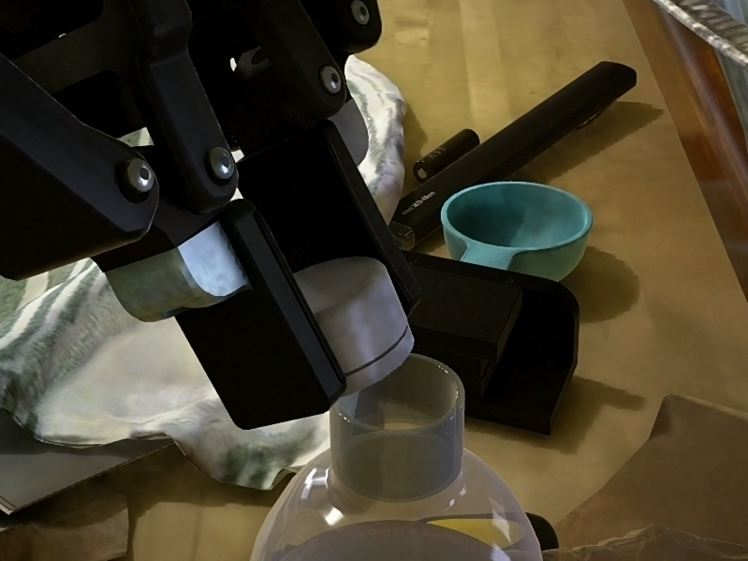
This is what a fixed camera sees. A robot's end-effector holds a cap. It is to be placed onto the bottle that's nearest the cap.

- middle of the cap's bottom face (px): x=344, y=365
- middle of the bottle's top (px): x=397, y=390
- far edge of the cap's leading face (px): x=349, y=333
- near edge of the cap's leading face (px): x=338, y=400
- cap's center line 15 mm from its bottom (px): x=314, y=289
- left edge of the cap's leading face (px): x=273, y=388
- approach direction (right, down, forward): [0.01, 0.88, 0.48]
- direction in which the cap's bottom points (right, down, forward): [0.34, 0.90, 0.28]
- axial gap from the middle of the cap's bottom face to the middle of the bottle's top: 14.6 mm
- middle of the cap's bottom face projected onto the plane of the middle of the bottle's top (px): x=345, y=431

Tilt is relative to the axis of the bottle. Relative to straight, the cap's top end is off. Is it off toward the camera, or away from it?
away

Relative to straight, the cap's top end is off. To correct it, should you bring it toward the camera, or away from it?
toward

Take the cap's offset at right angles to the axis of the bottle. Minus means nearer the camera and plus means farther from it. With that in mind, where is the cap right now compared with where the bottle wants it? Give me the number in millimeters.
-12.1 mm

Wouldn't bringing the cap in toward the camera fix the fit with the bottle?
No
